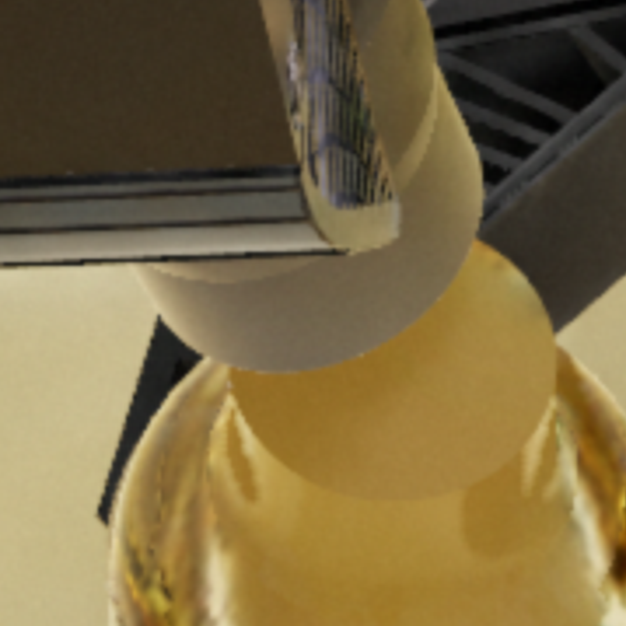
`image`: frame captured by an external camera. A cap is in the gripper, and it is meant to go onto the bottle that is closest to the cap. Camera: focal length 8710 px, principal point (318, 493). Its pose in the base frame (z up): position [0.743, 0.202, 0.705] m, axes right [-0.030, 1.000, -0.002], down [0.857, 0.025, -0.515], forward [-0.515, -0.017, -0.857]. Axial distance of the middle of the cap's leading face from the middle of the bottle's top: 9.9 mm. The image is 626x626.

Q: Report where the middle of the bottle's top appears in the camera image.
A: (391, 358)
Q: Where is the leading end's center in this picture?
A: (314, 224)
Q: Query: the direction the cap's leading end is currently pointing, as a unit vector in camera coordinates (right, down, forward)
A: [0.29, 0.52, 0.80]
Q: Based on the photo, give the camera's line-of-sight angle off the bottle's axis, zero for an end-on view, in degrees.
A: 32°
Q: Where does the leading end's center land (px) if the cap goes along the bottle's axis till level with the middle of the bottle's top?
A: (314, 295)
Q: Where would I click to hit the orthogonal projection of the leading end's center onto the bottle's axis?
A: (392, 288)
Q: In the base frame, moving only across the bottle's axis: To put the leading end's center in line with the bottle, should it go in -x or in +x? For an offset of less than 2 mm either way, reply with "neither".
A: +x
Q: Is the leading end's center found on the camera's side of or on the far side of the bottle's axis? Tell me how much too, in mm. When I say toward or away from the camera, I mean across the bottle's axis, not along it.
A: Far side, 5.6 mm
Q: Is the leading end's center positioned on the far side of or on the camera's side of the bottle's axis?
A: Far side
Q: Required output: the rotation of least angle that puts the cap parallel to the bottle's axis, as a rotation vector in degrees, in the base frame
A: [-17, 2, 0]
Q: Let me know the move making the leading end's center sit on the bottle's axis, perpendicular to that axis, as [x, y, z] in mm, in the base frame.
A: [5.4, 6.0, 0.0]
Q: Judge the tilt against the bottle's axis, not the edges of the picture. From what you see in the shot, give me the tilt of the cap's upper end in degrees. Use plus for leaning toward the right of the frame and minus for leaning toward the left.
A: -17°
